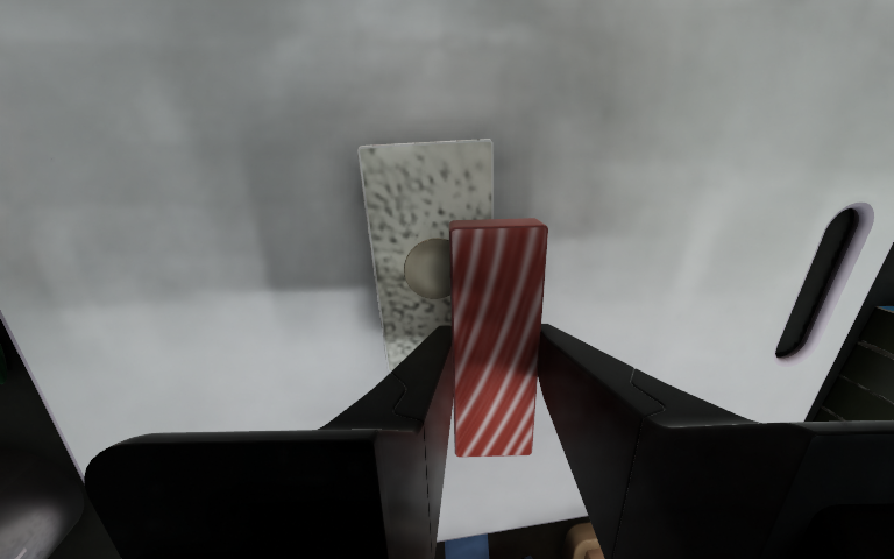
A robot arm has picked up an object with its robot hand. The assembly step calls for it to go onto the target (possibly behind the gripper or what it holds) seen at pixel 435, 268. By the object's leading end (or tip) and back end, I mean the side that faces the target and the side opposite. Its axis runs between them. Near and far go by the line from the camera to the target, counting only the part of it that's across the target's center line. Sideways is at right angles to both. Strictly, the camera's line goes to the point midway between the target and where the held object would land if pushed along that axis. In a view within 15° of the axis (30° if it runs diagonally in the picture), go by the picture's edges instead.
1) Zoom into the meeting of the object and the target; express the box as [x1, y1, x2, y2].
[280, 0, 800, 520]
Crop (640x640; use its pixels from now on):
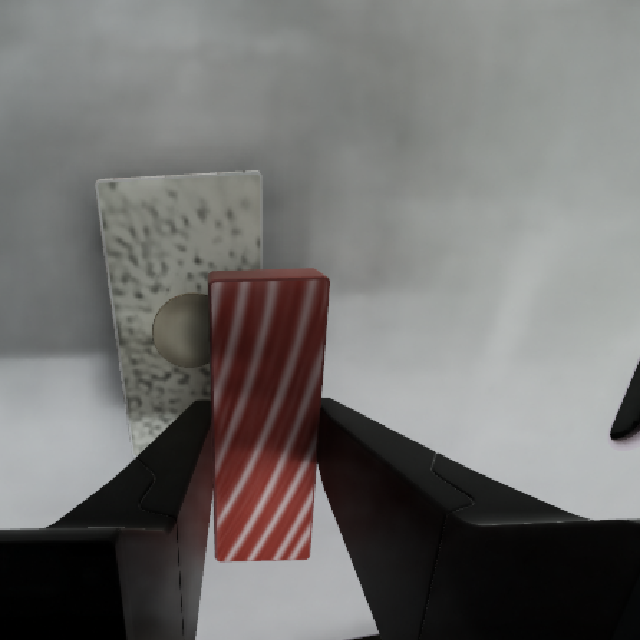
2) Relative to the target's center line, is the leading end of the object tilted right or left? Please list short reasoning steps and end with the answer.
Leading end at (259, 414)
10 mm back along its center line: (265, 436)
If it were straight, that would be at (272, 436)
The difference has a component of 5.8 px left
At about 4.27 px/mm, that's 5.8 / 4.27 = 1.4 mm
Its back end leans asin(1.4 / 10) = 8° that way, so its leading end points right
So: Right
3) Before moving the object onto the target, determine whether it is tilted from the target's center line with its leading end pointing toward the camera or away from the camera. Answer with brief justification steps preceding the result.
Leading end at (259, 414)
10 mm back along its center line: (265, 436)
If it were straight, that would be at (272, 436)
The difference has a component of 3.3 px toward the camera
At about 3.47 px/mm, that's 3.3 / 3.47 = 1.0 mm
Its back end leans asin(1.0 / 10) = 6° that way, so its leading end points away from the camera
So: Away
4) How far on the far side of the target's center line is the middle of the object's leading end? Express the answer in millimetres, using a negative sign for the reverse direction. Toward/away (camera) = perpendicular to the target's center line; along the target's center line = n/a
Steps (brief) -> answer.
Leading end at (259, 414), target at (191, 329)
Gap along the axis ≈ 5.7 mm
Pushed straight on, it lands at (253, 403)
Its miss has a component of 93.8 px away from the camera
Scale that way ≈ 3.47 px/mm
Offset = 93.8 / 3.47 = 27.0 mm
So: +27.0
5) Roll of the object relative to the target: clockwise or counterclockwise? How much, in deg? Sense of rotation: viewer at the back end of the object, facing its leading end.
Clockwise, 1°
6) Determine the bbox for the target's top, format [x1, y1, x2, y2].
[93, 169, 264, 460]
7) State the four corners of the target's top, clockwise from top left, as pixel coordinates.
(93, 179), (264, 169), (264, 441), (132, 460)
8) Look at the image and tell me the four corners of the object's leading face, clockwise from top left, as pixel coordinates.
(207, 269), (317, 266), (301, 529), (213, 531)
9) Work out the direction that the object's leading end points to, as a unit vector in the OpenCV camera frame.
[0.00, -0.34, 0.94]
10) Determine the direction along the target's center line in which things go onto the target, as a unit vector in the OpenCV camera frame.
[-0.17, -0.36, 0.92]
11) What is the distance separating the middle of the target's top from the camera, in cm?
10.4 cm
